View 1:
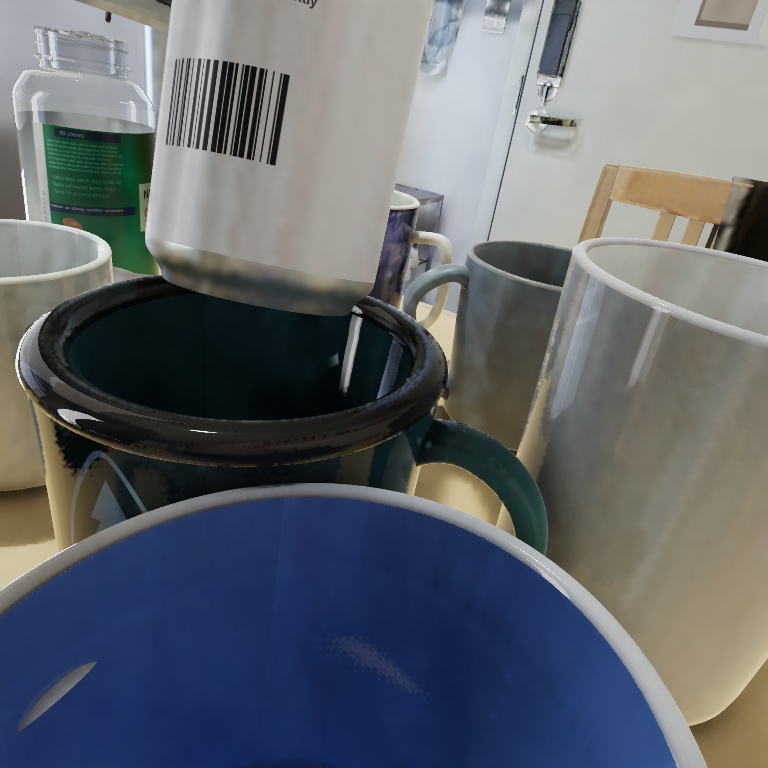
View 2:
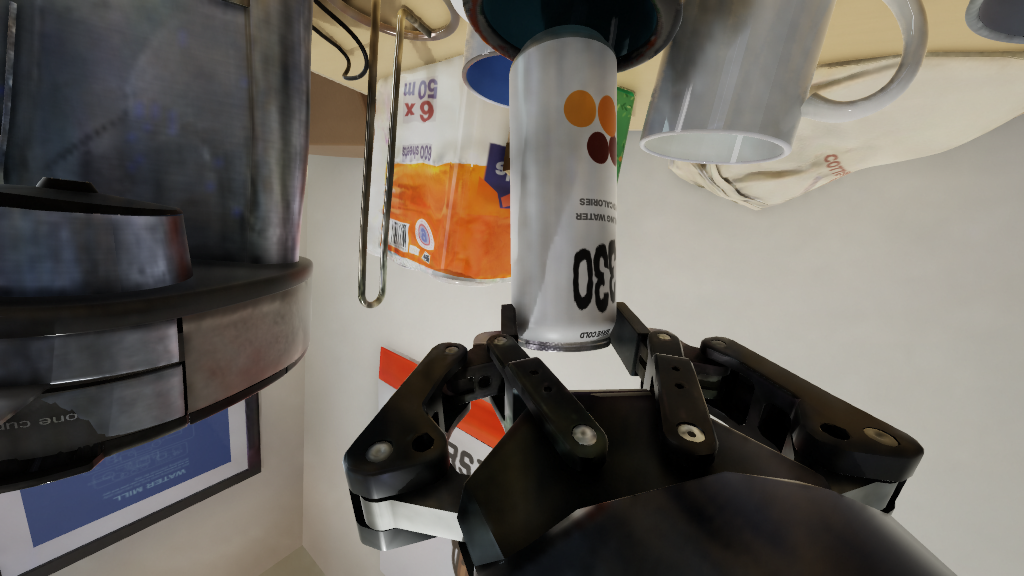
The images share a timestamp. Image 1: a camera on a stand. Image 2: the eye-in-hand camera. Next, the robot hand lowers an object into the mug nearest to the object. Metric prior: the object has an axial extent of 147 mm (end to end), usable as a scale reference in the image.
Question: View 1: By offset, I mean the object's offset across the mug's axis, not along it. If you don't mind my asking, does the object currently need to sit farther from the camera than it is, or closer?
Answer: farther
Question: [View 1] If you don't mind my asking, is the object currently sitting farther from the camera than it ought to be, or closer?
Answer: closer
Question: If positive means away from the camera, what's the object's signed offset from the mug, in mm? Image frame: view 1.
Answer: -3.3 mm
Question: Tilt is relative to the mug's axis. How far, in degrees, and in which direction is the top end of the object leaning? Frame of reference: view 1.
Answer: 6° to the right
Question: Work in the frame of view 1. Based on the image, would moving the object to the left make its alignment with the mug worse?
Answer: No
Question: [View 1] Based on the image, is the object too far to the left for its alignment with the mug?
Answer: No
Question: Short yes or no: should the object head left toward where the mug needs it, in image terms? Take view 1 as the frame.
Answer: Yes
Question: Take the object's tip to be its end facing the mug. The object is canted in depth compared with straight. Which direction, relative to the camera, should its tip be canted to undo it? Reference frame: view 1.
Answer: Away from the camera
